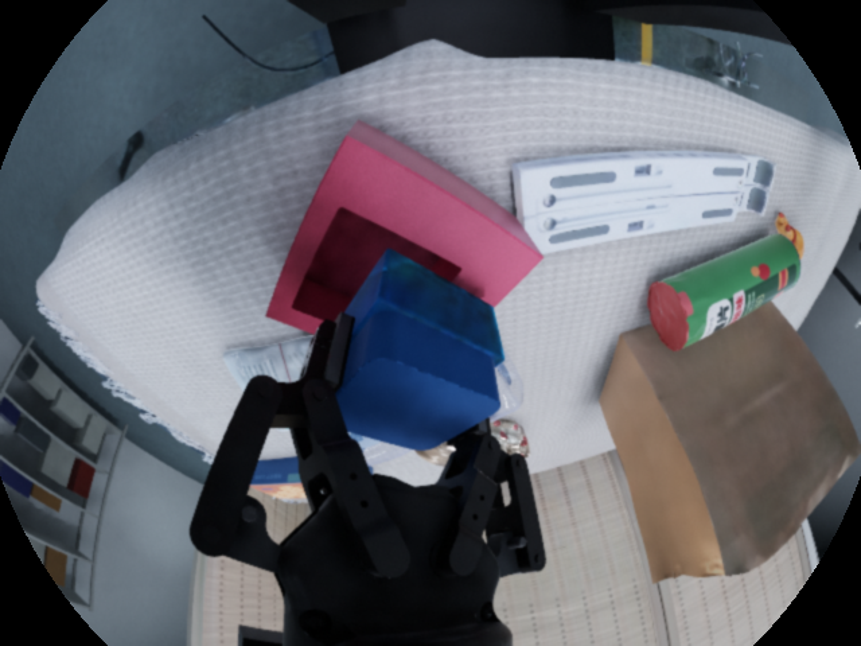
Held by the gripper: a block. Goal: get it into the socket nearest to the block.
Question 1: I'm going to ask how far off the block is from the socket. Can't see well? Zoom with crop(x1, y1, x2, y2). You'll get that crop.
crop(220, 60, 610, 450)
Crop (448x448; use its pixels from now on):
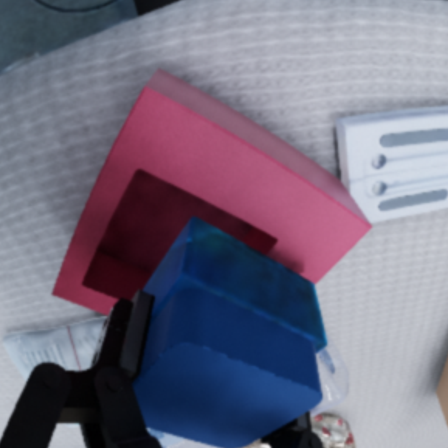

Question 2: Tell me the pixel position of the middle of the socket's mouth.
[173, 262]

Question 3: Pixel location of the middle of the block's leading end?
[218, 297]

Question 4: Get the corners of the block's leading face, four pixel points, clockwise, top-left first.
[192, 214], [315, 284], [236, 355], [129, 310]

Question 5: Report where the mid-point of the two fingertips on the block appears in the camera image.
[213, 339]

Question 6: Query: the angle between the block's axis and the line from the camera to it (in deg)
44 degrees

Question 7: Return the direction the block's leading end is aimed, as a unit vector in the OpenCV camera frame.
[-0.01, -0.71, 0.71]

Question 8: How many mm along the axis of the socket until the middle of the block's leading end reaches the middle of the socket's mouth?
7 mm

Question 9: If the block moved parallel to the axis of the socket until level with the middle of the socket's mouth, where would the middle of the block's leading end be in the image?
[217, 287]

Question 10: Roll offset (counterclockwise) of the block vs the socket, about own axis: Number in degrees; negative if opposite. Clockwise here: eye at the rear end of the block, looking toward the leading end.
0

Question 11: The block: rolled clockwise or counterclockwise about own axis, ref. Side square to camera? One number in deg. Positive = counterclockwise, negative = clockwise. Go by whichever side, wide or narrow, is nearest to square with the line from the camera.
-30

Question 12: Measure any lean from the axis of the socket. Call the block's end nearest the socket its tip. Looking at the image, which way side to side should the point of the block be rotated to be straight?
Left

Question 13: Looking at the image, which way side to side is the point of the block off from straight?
Right

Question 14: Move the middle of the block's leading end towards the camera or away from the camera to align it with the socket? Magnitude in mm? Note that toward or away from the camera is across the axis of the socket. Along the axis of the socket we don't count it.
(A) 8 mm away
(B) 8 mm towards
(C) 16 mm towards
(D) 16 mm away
C

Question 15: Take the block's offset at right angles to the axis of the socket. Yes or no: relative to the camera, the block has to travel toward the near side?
Yes
